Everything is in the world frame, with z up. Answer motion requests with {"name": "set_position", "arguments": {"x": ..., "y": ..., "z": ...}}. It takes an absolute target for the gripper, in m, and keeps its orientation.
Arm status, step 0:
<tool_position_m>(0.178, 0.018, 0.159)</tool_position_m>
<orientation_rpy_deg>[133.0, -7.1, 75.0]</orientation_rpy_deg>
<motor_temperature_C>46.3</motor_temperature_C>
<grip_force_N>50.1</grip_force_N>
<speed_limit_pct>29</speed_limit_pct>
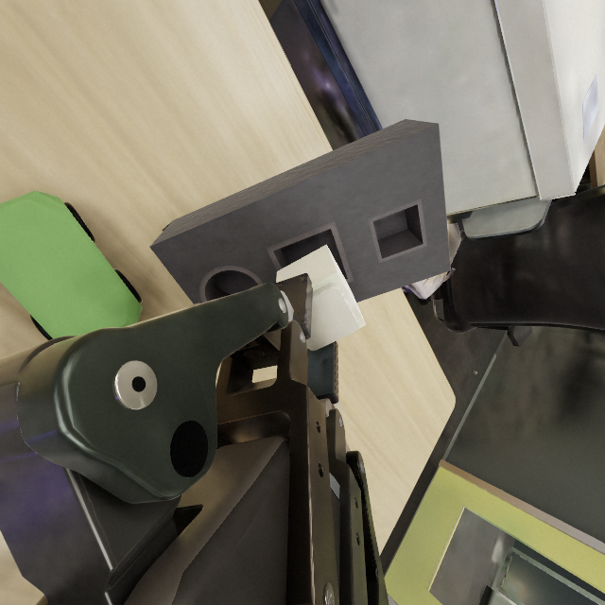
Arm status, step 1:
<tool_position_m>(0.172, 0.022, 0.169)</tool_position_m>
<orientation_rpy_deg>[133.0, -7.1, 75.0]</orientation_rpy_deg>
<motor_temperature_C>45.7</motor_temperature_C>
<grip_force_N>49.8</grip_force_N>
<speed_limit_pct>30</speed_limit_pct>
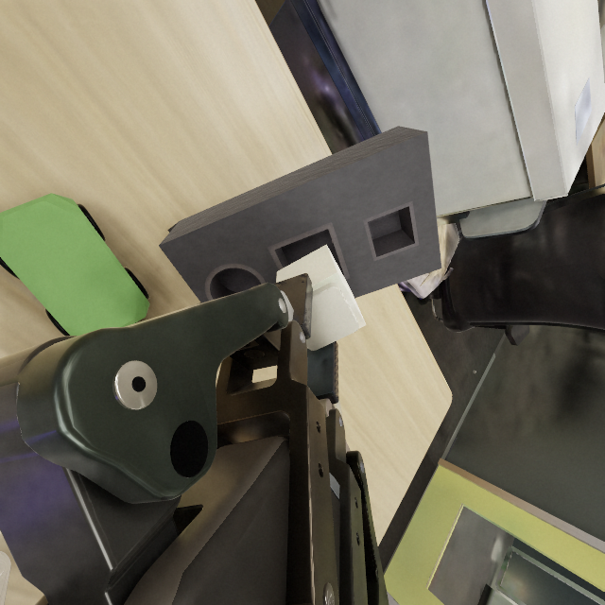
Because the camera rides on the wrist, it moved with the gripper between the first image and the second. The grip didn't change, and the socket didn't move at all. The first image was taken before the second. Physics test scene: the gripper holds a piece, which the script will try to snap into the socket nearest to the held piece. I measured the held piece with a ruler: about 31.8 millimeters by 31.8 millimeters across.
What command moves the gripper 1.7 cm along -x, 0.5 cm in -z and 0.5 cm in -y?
{"name": "set_position", "arguments": {"x": 0.155, "y": 0.017, "z": 0.164}}

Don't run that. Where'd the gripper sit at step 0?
(0.178, 0.018, 0.159)

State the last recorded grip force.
49.8 N
